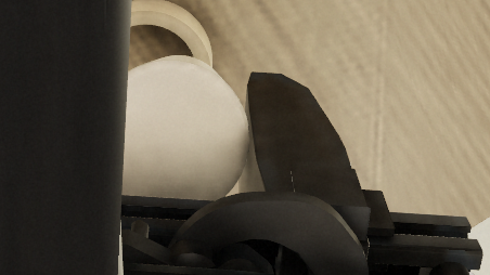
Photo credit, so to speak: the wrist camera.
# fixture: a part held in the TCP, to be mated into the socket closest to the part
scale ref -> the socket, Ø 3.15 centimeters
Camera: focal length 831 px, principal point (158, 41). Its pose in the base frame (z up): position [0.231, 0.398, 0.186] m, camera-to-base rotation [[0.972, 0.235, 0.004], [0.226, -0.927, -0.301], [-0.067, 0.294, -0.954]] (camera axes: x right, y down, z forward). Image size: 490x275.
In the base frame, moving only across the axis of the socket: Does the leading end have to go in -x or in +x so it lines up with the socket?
-x
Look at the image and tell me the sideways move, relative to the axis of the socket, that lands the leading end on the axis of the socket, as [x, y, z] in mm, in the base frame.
[-11.4, -0.3, 0.0]
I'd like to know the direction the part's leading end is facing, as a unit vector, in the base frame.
[0.06, -0.29, -0.96]
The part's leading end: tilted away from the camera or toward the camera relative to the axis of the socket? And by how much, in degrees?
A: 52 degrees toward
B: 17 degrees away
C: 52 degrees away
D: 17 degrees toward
B
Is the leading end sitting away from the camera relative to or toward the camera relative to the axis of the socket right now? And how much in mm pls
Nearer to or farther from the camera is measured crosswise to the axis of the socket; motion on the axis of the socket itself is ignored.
Away, 0.4 mm
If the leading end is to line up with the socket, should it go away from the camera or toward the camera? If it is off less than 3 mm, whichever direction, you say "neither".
neither
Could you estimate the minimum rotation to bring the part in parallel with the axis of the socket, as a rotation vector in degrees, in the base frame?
[17, 4, 0]
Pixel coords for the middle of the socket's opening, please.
(146, 73)
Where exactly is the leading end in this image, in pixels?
(178, 105)
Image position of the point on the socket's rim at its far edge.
(138, 120)
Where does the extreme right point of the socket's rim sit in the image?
(197, 82)
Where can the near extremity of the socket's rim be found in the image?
(154, 25)
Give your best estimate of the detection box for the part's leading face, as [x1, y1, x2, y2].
[128, 55, 228, 155]
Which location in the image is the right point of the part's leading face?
(228, 114)
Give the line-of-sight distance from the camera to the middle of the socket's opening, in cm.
26.4 cm
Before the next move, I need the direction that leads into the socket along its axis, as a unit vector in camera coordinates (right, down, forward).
[0.07, -0.29, 0.95]
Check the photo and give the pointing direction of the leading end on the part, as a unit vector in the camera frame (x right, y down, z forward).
[0.06, 0.00, 1.00]
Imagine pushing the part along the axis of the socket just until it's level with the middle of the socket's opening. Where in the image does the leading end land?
(181, 81)
